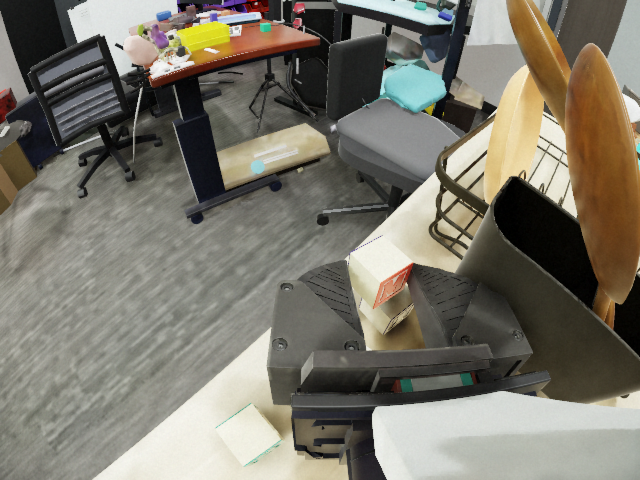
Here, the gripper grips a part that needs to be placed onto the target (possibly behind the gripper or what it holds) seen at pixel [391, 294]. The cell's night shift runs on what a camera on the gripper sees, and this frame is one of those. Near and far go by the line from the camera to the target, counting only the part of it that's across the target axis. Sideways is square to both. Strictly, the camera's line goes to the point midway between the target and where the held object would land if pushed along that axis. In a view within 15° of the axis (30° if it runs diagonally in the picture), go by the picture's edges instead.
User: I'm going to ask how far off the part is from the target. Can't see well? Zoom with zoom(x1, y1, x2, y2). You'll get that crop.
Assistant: zoom(290, 210, 470, 390)
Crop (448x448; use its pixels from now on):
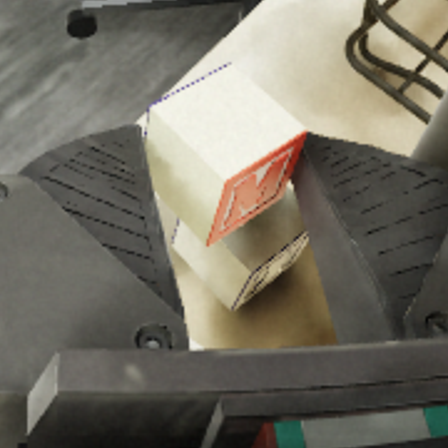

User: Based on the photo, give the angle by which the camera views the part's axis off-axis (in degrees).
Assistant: 38°

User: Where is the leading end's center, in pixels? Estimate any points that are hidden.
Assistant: [210, 186]

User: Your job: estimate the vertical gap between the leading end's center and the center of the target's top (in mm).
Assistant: 9 mm

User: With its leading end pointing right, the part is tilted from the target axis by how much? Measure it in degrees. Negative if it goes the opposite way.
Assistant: 3

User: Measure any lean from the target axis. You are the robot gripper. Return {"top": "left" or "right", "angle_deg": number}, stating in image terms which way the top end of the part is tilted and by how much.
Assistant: {"top": "left", "angle_deg": 3}

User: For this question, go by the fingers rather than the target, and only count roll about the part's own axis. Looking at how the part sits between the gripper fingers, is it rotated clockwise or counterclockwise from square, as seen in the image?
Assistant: Counterclockwise

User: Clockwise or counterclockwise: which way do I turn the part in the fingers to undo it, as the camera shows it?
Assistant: clockwise

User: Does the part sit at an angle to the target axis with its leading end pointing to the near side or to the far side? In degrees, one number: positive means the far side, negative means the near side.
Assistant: -6

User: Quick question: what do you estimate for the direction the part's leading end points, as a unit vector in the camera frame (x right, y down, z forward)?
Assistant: [-0.03, 0.71, 0.71]

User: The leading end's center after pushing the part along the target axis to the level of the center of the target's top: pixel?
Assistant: [205, 201]

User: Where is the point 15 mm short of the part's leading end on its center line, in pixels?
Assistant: [219, 152]

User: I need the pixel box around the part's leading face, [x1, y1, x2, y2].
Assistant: [137, 131, 282, 248]

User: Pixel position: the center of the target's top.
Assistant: [253, 210]
